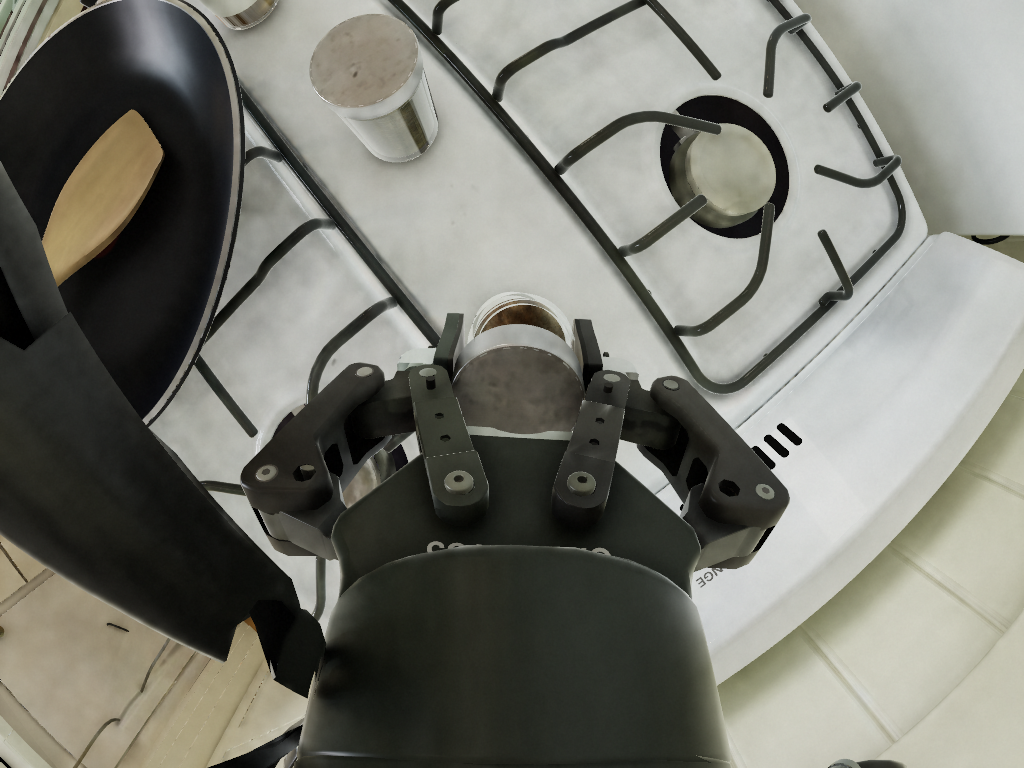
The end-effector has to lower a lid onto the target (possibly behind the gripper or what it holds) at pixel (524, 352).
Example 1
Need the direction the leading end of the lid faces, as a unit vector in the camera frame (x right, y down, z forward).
[0.02, -0.57, 0.82]

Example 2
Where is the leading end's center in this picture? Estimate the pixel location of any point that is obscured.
[517, 380]

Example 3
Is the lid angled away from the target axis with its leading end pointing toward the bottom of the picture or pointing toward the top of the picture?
up

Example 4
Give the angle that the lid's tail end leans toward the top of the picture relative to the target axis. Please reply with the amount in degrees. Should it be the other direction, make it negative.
-23

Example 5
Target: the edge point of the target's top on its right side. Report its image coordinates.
[576, 352]

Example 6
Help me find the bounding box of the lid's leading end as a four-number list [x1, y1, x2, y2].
[453, 323, 581, 429]

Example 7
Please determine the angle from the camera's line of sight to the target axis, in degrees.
9°

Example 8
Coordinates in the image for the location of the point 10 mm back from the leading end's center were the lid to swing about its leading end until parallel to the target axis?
[519, 386]

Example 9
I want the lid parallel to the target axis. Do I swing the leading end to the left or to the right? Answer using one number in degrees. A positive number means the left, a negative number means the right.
4

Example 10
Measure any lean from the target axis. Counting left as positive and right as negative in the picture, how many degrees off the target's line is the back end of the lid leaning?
4°

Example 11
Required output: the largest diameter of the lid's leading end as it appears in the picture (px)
128 px

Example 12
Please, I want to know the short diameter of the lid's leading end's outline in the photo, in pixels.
106 px

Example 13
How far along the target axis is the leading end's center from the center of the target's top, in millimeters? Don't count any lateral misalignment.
Hard to tell when looking along the axis: roughly 0 to 17 mm. A side view would help.

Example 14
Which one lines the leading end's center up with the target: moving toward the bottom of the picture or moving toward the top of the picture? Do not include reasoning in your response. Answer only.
up

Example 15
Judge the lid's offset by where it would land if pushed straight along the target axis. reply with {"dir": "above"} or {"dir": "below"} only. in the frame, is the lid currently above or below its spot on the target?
{"dir": "below"}

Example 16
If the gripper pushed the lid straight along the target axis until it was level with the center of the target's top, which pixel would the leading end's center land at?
[515, 374]

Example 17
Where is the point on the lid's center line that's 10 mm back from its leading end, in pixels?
[517, 397]
